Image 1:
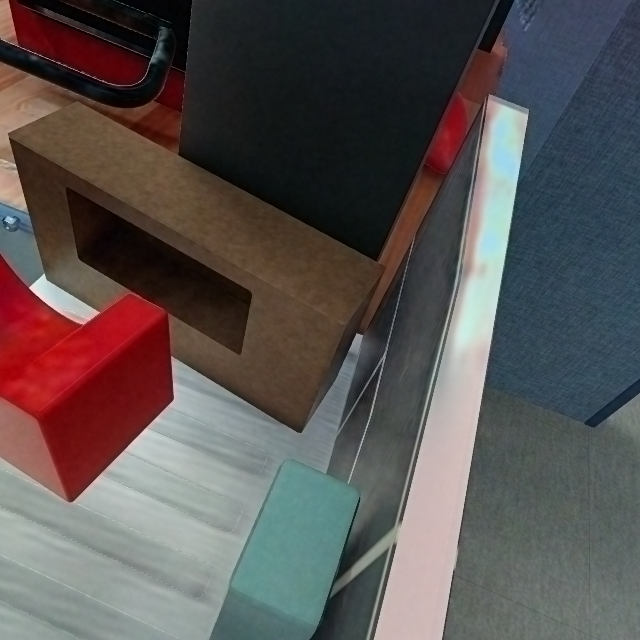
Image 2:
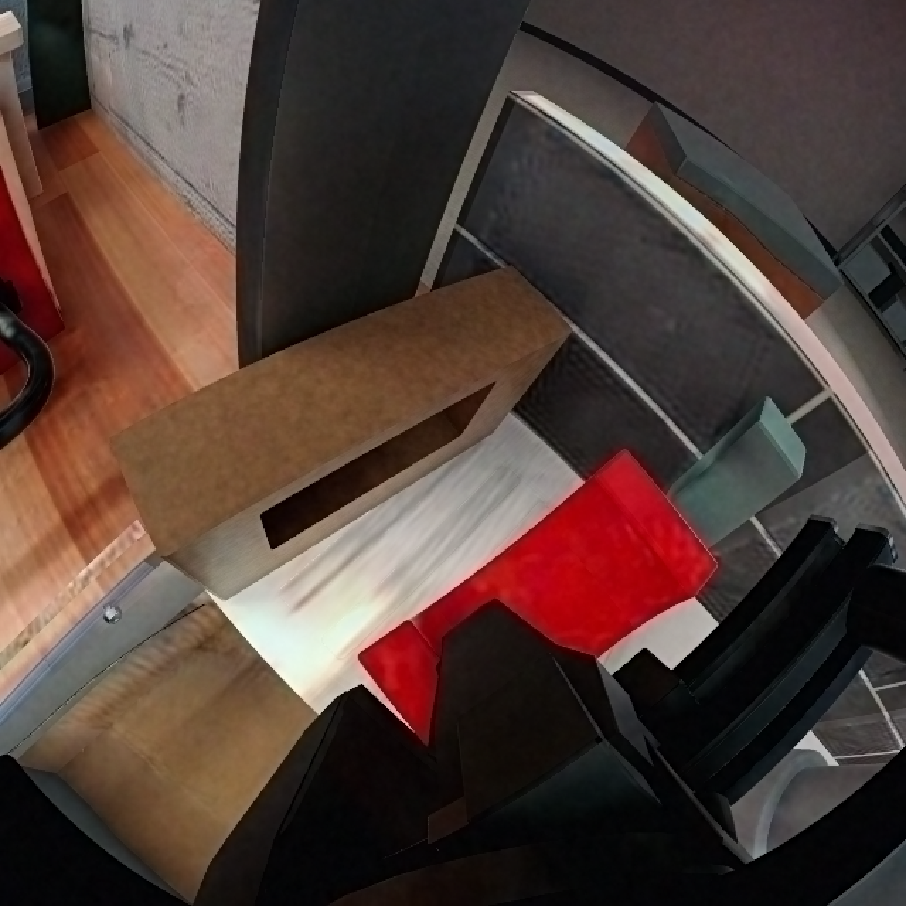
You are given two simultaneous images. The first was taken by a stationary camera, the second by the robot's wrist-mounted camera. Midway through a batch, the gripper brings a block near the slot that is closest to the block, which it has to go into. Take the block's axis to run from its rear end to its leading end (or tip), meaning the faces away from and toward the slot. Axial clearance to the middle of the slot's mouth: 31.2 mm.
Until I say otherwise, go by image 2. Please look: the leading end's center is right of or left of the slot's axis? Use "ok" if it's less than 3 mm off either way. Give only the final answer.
right
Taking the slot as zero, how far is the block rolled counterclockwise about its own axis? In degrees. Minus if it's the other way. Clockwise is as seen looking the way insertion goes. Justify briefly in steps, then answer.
Across its leading end, its midline runs from (358, 655) to (596, 474)
Matched to the slot, that would run from (358, 655) to (588, 481)
So it's rolled about 7° counterclockwise
=> +7
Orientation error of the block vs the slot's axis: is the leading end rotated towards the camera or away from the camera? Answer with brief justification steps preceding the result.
Leading end at (491, 558)
20 mm back along its center line: (556, 639)
If it were straight, that would be at (554, 639)
The difference has a component of 2.1 px towards the camera
At about 1.41 px/mm, that's 2.1 / 1.41 = 1.5 mm
Its rear end leans asin(1.5 / 20) = 4° that way, so its leading end points away from the camera
=> away
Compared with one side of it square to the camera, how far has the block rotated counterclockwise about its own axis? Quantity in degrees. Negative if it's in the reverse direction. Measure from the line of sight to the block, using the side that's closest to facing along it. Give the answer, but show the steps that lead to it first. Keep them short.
Across its leading end, its midline runs from (358, 655) to (596, 474)
Square to the camera, that would run from (367, 651) to (611, 460)
So it's rolled about 18° clockwise
=> -18
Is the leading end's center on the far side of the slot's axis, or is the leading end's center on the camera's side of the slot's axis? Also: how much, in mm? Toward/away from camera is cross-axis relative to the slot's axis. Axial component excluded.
15.4 mm to the camera's side
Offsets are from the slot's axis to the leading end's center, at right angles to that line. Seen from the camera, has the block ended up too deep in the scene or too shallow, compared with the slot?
Too shallow
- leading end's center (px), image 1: (64, 300)
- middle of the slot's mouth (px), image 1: (156, 274)
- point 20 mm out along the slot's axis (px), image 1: (106, 316)
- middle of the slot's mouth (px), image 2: (381, 466)
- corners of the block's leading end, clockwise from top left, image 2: (354, 656), (626, 445), (571, 496), (362, 655)
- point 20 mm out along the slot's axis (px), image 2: (433, 536)
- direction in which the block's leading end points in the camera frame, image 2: [-0.61, -0.75, 0.25]
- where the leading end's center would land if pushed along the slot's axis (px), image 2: (395, 431)
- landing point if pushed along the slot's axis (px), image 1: (155, 230)
